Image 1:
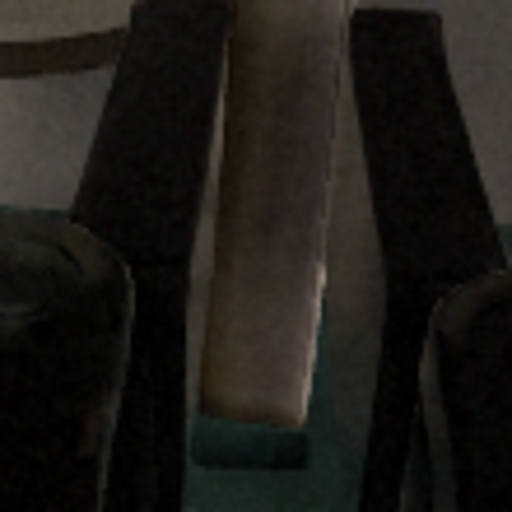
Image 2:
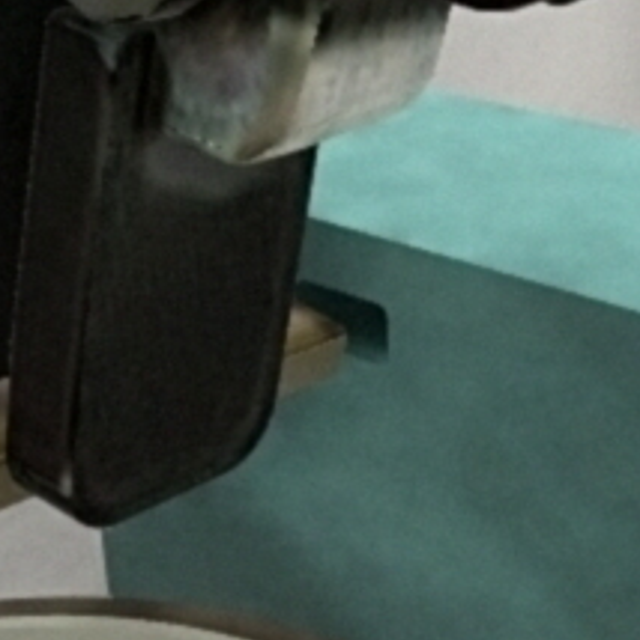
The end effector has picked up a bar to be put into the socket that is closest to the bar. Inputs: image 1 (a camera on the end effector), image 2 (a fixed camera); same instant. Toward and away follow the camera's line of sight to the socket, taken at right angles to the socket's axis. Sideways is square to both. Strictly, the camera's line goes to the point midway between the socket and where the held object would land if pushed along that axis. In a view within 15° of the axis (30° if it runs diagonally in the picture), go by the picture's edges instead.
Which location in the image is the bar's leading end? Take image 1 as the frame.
(253, 406)
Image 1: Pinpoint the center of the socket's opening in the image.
(251, 449)
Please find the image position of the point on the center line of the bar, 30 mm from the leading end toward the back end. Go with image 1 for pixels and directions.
(282, 105)
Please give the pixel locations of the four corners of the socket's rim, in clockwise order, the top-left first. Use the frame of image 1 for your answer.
(190, 428), (308, 431), (315, 470), (192, 467)
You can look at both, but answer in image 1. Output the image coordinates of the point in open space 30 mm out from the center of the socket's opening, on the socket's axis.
(278, 134)
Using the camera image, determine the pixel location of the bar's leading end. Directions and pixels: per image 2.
(305, 330)
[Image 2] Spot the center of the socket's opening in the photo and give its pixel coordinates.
(341, 322)
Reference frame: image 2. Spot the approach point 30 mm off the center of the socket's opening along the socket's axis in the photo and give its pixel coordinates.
(105, 464)
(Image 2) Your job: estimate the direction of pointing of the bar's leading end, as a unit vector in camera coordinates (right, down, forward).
[0.73, -0.22, 0.64]
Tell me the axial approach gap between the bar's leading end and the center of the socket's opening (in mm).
5.5 mm
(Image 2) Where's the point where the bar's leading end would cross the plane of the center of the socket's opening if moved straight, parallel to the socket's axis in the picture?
(344, 307)
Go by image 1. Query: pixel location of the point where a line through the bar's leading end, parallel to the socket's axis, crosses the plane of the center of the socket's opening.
(248, 459)
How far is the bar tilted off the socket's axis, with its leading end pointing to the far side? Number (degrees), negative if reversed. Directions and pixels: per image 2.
+7
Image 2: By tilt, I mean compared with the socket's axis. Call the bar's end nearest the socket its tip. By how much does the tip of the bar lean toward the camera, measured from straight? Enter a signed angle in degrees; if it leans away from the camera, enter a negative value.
-7°
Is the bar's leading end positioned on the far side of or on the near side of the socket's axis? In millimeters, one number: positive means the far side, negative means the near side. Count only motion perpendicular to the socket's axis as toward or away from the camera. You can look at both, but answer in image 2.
-1.3
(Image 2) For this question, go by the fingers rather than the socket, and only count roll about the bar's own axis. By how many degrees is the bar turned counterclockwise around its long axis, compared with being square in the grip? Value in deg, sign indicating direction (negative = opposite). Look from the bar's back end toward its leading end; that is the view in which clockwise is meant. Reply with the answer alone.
-6
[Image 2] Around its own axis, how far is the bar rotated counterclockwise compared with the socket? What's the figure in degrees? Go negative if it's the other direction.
-11
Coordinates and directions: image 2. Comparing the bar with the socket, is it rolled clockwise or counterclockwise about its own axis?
clockwise
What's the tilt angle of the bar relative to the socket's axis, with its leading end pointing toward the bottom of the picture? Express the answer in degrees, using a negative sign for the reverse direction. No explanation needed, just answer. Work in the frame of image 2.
+7
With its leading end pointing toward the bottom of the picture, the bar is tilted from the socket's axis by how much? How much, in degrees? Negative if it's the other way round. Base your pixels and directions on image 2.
+7
